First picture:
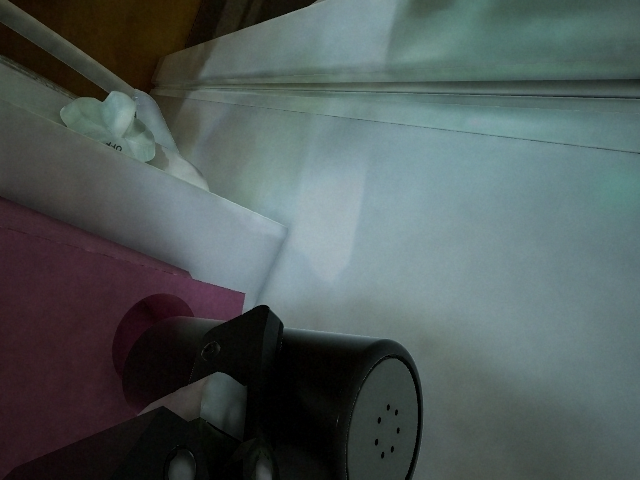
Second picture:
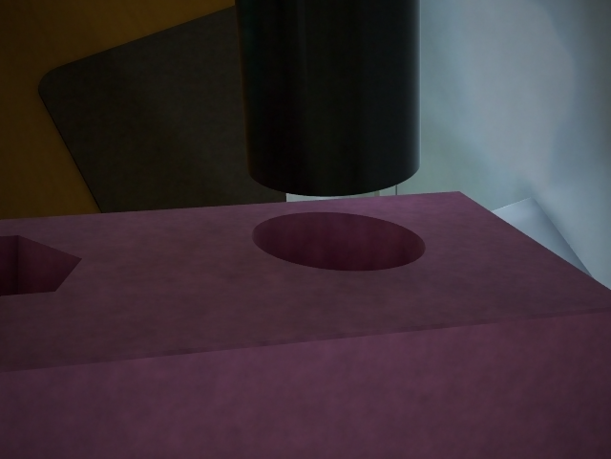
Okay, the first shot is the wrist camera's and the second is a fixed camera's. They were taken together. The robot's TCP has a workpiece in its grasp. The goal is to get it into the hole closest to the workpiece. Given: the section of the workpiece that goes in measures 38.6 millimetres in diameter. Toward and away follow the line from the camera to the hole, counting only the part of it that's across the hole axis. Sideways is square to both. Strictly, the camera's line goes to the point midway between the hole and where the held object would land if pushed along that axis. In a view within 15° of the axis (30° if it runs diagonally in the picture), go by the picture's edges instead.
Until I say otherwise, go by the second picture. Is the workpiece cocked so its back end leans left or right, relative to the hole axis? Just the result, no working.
Left

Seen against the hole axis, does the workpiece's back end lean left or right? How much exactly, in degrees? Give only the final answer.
Left, 6 degrees

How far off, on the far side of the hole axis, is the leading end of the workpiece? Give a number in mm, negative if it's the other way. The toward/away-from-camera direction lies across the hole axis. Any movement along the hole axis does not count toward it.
-9.9

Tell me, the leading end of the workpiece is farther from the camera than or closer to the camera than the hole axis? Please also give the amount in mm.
Closer, 9.9 mm

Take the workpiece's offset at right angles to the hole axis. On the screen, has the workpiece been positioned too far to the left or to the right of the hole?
It has been positioned too far to the left.

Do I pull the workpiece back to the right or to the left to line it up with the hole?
right

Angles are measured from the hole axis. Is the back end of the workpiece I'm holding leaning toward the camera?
Yes.

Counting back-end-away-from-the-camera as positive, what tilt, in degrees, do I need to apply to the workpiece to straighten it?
4 degrees

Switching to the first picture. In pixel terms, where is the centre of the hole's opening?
(159, 341)

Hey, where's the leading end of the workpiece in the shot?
(173, 367)

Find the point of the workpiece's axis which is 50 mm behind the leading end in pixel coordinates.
(265, 394)

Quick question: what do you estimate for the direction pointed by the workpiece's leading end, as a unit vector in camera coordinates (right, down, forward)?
[-0.77, 0.05, 0.63]

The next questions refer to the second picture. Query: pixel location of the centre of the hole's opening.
(338, 240)

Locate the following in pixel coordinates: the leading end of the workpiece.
(333, 165)

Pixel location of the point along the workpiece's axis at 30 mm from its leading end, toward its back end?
(328, 31)

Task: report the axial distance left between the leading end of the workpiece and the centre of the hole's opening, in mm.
20.5 mm

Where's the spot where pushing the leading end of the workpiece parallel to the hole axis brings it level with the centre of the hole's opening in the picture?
(327, 253)

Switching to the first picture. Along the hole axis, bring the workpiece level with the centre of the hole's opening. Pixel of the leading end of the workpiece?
(140, 360)

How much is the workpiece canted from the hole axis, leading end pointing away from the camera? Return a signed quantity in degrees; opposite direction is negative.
7

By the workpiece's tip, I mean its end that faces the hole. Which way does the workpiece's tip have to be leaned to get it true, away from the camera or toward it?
Toward
